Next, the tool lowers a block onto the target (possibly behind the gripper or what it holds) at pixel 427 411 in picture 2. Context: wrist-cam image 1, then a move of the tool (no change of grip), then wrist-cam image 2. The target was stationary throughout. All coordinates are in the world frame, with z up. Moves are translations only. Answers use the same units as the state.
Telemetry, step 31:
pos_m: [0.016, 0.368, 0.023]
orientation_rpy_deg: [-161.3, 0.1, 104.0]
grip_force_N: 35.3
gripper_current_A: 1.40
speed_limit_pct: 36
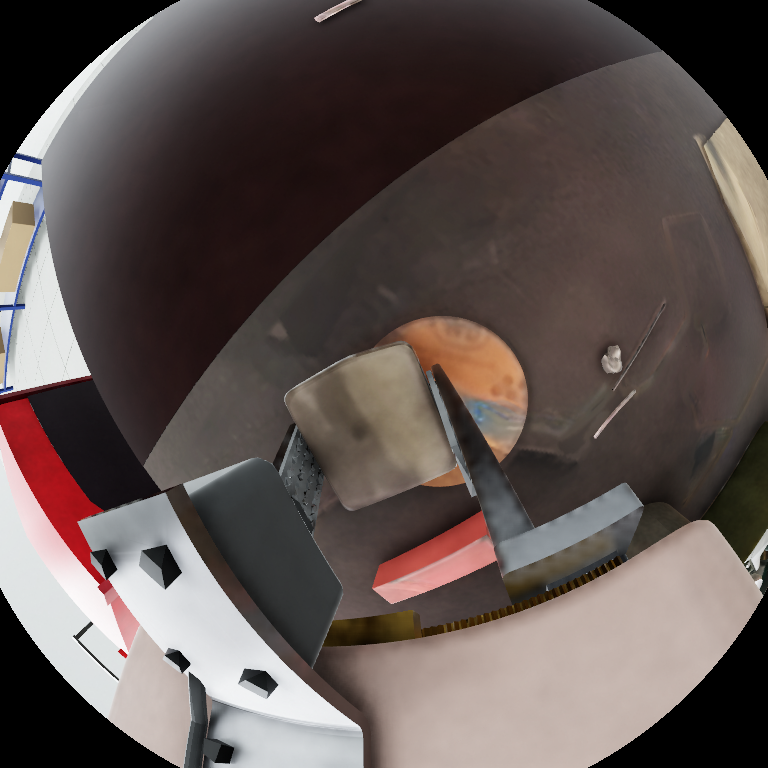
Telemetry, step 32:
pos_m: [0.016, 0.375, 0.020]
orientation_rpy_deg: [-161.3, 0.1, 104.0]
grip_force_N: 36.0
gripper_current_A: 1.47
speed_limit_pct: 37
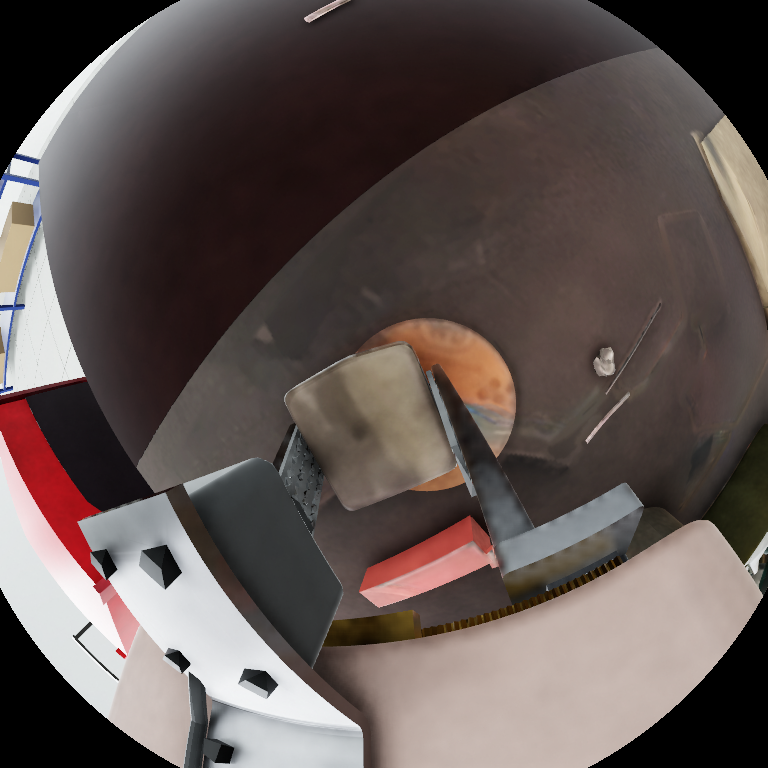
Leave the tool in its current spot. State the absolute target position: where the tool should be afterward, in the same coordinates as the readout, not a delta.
[0.016, 0.375, 0.020]
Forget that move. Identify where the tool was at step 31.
[0.016, 0.368, 0.023]
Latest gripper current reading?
1.47 A
